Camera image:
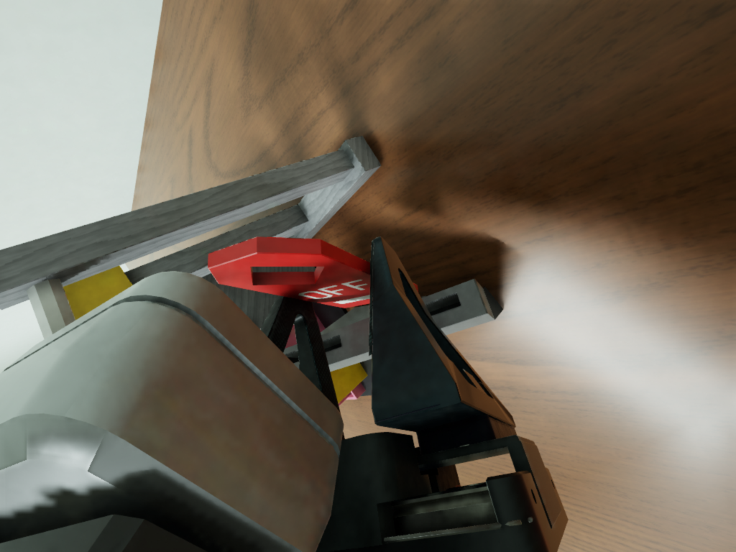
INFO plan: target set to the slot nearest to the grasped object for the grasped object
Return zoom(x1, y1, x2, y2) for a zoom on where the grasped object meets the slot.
zoom(220, 90, 600, 470)
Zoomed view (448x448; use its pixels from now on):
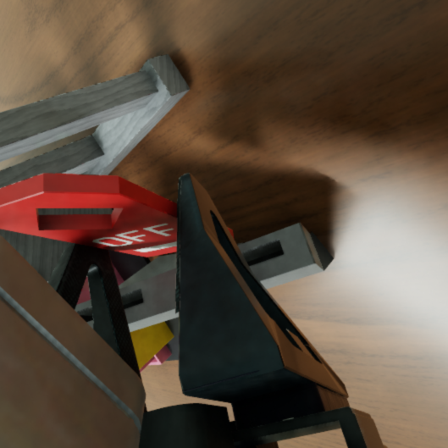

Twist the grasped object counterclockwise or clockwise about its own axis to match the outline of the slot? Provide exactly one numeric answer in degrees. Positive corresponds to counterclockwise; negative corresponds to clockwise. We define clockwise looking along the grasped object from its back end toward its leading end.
10

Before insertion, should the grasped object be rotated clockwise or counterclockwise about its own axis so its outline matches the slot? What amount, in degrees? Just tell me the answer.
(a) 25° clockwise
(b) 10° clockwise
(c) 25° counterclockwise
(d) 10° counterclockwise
d

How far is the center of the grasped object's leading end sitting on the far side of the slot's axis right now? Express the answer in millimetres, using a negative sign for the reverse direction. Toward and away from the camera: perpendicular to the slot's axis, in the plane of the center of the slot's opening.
21.3

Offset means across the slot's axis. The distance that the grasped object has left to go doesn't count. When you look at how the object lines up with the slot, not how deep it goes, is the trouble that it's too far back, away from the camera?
Yes

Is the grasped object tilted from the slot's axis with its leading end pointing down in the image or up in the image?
up

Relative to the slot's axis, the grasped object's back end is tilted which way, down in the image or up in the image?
down

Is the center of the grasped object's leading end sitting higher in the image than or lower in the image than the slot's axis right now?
higher

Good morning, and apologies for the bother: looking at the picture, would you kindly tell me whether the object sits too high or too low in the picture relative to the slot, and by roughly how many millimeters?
Too high, by 1.1 mm

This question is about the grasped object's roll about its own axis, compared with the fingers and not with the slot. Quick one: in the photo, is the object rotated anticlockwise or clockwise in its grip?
It's rotated clockwise in its grip.

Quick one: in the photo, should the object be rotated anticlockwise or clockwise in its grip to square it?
It should be rotated anticlockwise in its grip.

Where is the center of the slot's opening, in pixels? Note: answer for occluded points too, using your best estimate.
(230, 264)

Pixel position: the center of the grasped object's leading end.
(187, 244)

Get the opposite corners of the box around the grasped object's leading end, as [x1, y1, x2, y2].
[146, 229, 234, 257]

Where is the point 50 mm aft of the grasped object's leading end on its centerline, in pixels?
(122, 224)

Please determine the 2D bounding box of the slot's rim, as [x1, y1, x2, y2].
[181, 238, 284, 288]

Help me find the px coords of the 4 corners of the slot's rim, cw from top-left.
(181, 273), (278, 238), (284, 254), (185, 288)

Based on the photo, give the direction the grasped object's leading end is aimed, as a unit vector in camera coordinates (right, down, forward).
[0.47, 0.19, 0.86]

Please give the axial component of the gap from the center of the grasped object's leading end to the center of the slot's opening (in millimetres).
2.7 mm

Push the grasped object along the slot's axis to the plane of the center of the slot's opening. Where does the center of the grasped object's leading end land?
(190, 245)

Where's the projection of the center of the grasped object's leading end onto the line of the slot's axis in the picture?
(227, 263)

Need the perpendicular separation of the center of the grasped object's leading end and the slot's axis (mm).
21.4 mm
